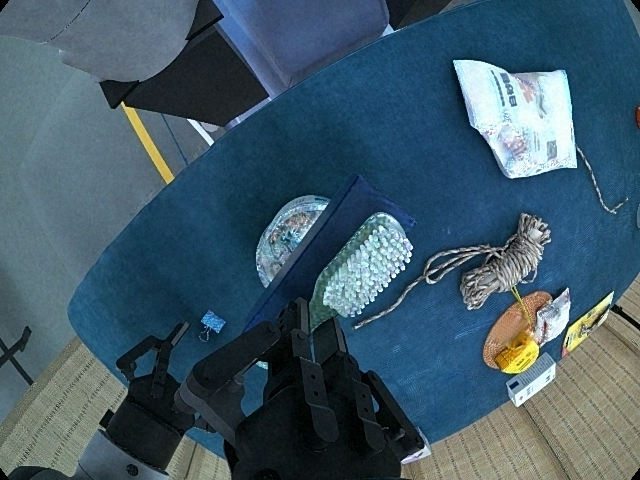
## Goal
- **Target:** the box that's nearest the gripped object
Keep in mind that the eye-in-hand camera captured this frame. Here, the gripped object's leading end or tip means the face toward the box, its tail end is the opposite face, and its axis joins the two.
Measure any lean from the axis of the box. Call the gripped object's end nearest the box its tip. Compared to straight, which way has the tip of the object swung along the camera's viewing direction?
Toward the camera
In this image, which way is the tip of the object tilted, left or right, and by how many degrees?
Right, 4 degrees
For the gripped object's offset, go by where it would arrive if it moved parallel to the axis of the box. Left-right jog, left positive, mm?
-3.0 mm
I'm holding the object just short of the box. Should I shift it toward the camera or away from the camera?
I should shift it toward the camera.
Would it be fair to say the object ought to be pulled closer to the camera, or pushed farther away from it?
pulled
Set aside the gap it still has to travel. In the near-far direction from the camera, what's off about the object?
It's too far from the camera.
